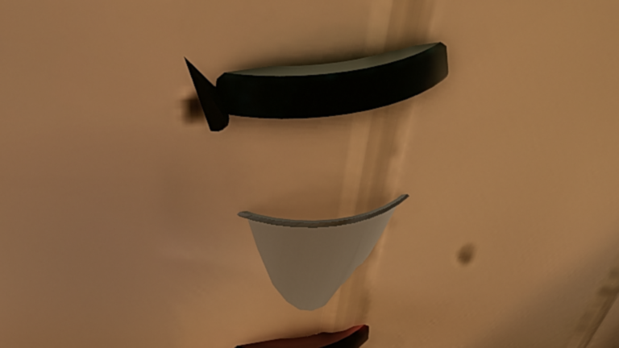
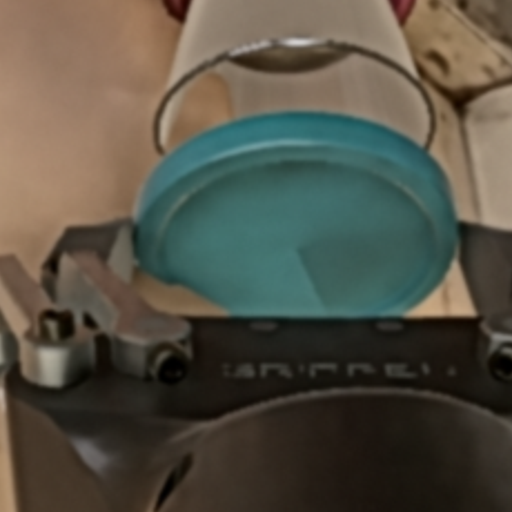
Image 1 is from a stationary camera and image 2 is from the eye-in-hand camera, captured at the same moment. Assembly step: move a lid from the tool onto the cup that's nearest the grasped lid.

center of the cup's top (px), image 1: x=298, y=136
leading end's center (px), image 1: x=302, y=45
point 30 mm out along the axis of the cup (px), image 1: x=306, y=41
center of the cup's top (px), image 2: x=295, y=140
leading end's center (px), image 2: x=296, y=229
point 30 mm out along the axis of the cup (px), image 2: x=300, y=235
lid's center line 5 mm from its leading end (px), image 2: x=296, y=245
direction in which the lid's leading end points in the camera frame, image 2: [0.00, -0.67, 0.75]
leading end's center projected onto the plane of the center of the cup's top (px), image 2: x=291, y=138
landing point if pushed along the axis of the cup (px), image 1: x=294, y=136

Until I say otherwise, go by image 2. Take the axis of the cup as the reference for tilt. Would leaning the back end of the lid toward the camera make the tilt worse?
Yes

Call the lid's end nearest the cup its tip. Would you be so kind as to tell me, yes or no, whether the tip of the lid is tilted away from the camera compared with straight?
Yes

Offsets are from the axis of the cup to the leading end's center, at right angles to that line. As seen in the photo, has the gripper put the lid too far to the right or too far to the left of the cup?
It has put it too far to the left.

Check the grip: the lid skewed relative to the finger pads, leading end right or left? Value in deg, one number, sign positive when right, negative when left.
0

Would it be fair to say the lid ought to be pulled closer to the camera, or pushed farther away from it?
pushed

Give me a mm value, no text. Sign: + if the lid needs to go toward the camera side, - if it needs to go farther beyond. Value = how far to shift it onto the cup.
-1

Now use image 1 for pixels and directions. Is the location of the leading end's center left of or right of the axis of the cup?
left

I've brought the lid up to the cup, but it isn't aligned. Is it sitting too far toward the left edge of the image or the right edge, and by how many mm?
The left edge, 1 mm

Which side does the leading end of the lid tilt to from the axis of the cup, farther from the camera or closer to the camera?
closer

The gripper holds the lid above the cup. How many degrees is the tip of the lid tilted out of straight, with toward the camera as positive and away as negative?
+3°

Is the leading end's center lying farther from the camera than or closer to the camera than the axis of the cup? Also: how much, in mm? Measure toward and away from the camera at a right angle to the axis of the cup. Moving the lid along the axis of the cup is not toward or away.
1 mm closer
